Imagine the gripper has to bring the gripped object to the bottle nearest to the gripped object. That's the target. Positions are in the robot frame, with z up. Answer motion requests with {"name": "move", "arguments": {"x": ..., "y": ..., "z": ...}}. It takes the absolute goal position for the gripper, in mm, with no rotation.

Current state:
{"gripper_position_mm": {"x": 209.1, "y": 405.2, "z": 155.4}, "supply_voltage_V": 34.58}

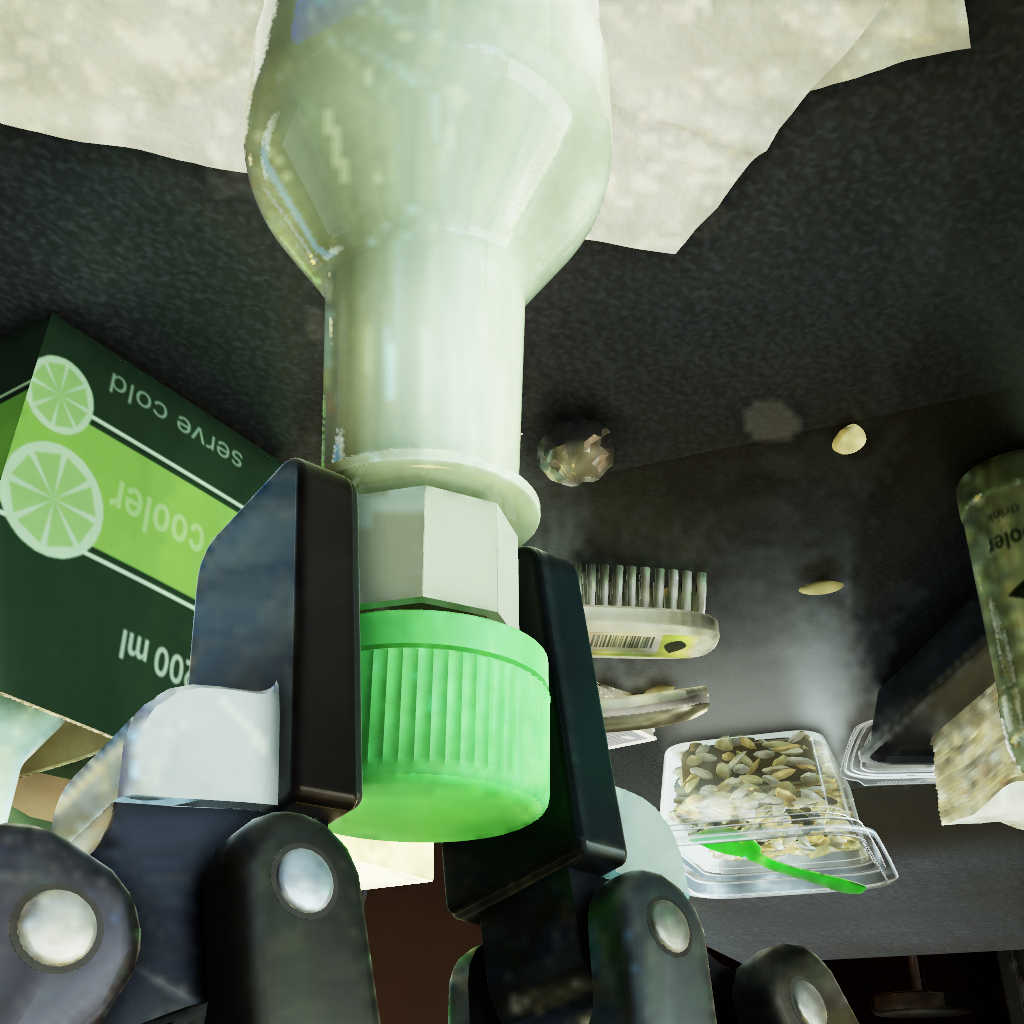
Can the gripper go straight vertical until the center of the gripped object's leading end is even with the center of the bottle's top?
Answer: {"name": "move", "arguments": {"x": 209.1, "y": 405.2, "z": 153.2}}
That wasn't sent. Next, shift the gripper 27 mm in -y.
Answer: {"name": "move", "arguments": {"x": 209.1, "y": 378.2, "z": 155.4}}
